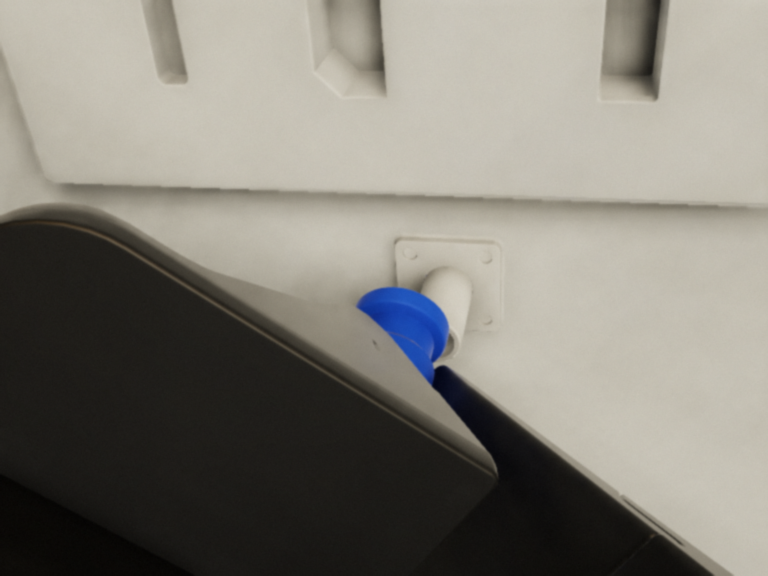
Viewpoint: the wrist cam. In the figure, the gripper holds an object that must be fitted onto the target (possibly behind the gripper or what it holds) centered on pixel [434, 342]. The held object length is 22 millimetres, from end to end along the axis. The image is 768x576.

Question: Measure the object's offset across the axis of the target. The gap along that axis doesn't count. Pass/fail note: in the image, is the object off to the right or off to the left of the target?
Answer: Off to the left
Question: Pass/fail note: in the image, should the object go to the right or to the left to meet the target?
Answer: To the right
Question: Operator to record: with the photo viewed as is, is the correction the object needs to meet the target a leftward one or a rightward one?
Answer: Rightward
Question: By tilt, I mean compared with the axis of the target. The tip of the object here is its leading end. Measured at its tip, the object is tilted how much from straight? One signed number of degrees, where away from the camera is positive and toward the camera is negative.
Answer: -8°
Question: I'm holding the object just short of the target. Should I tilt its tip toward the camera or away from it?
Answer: Away from the camera.
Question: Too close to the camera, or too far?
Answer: Too close.
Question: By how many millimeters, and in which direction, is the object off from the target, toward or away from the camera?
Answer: 3.8 mm toward the camera
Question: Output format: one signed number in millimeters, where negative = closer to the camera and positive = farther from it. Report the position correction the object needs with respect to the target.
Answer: 3.8
